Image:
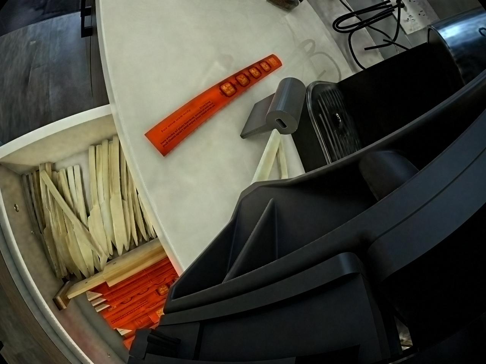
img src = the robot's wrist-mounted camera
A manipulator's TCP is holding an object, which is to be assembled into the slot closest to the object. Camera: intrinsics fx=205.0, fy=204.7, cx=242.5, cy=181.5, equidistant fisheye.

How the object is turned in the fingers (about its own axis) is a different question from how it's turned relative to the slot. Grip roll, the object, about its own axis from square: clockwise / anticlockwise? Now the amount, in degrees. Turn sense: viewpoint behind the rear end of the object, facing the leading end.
Unclear from this view: somewhere between 22° clockwise and 9° anticlockwise. A closer look or another angle would help.

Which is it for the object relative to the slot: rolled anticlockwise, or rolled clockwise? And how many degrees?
Can't tell exactly from this view: probably between 22° clockwise and 9° anticlockwise. A closer look or another angle would help.

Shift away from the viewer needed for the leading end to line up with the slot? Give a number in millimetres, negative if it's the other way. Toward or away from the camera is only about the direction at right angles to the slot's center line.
-3.0

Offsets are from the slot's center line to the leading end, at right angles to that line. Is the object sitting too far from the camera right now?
Yes

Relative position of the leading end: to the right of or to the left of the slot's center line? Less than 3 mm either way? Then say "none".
none

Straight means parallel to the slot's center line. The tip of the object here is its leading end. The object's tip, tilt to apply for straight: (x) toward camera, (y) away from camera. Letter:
x
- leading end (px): [277, 132]
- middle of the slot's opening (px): [281, 123]
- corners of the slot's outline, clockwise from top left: [274, 119], [279, 118], [287, 126], [282, 128]
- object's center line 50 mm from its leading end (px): [262, 174]
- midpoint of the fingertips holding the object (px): [257, 194]
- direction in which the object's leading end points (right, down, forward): [0.32, -0.71, 0.63]
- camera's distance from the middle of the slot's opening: 17.1 cm
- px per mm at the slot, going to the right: 1.2
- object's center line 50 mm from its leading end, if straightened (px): [259, 185]
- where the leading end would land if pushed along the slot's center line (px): [279, 125]
